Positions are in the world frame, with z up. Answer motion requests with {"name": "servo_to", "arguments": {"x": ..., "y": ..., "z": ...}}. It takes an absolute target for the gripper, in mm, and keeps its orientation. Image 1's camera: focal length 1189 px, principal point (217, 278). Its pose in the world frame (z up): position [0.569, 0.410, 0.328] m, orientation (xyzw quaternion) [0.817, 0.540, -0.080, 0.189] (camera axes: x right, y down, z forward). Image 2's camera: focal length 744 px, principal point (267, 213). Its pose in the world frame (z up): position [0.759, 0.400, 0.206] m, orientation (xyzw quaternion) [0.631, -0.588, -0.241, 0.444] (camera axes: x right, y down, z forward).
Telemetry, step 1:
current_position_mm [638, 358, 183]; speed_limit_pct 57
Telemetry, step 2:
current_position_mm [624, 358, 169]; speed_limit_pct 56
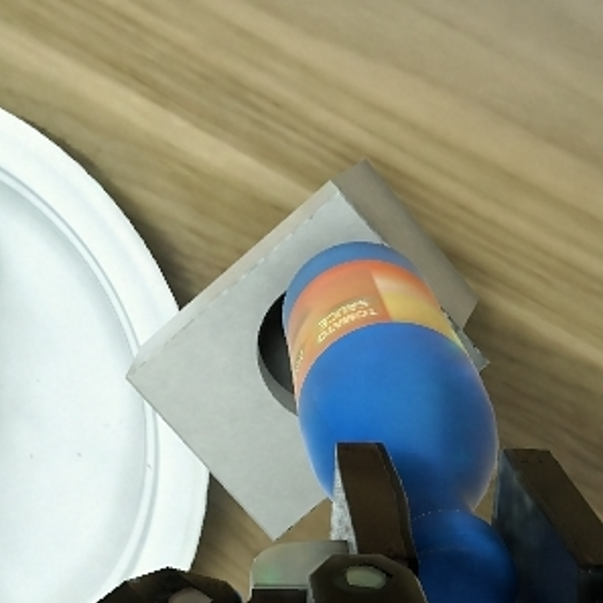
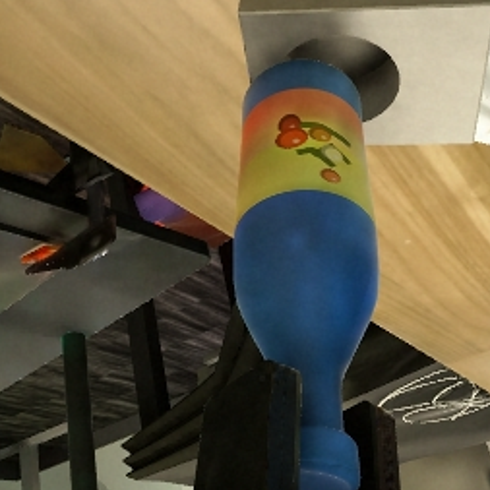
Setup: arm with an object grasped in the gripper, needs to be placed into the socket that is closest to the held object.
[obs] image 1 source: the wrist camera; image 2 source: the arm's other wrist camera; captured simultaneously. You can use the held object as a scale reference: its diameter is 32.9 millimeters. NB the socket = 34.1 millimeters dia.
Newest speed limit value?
56%
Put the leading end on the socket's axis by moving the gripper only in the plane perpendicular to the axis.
{"name": "servo_to", "arguments": {"x": 631, "y": 350, "z": 171}}
